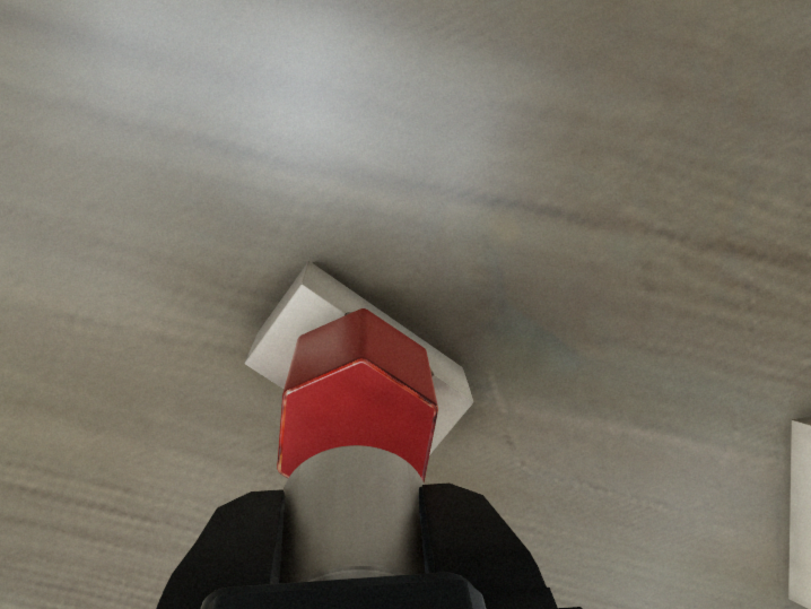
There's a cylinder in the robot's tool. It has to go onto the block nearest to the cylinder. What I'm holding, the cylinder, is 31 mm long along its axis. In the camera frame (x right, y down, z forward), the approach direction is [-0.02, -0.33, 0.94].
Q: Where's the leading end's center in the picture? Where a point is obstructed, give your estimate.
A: (354, 500)
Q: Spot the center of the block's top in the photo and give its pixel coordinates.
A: (356, 440)
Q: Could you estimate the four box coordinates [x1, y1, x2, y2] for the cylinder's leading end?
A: [281, 443, 426, 551]
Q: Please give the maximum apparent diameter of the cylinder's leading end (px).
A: 145 px
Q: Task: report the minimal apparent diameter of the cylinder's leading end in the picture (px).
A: 108 px
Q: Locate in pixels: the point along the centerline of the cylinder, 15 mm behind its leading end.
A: (355, 557)
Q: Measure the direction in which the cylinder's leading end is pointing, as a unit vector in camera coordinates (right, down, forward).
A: [-0.05, -0.52, 0.85]
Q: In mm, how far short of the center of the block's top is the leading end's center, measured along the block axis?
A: 31.9 mm
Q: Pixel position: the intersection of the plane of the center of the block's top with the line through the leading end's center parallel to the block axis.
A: (356, 429)
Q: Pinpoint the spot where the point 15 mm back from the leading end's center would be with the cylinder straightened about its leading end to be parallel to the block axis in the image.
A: (353, 543)
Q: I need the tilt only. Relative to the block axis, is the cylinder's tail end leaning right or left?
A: right
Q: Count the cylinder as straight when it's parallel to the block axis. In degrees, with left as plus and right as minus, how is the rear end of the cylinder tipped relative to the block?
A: -2.1°
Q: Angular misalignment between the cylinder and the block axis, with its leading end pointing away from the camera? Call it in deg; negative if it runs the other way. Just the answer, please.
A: -11.8
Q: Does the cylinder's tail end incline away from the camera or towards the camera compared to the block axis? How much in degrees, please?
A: away, 11.8°
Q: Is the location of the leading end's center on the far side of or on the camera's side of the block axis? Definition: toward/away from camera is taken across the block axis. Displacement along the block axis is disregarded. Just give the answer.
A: camera's side
